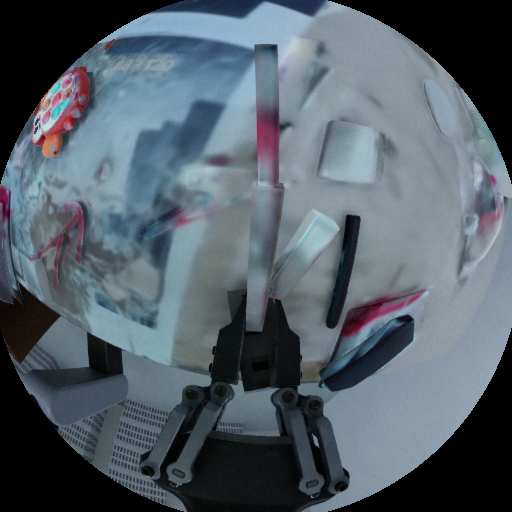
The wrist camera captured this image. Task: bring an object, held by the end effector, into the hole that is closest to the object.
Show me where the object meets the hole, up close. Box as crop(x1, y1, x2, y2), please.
crop(200, 280, 300, 380)
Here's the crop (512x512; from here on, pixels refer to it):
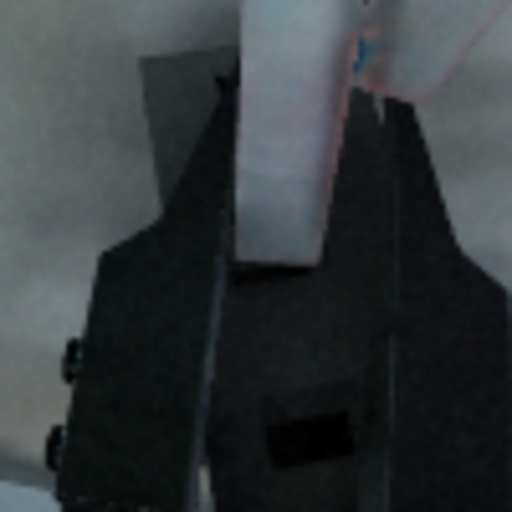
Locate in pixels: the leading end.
[277, 237]
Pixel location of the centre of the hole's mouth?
[276, 245]
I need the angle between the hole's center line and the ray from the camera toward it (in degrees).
23 deg
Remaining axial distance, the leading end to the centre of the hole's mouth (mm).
1.6 mm
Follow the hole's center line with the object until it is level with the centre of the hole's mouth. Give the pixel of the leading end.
[277, 242]
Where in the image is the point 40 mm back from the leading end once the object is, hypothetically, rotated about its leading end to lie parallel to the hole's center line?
[289, 74]
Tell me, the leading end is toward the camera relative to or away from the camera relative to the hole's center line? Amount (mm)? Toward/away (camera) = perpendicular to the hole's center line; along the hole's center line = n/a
Away, 0.5 mm
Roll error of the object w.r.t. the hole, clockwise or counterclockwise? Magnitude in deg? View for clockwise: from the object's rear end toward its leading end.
Clockwise, 14 deg
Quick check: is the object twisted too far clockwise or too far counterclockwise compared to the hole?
clockwise
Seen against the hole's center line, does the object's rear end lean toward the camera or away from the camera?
Away
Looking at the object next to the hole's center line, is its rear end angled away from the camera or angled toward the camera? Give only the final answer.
Away
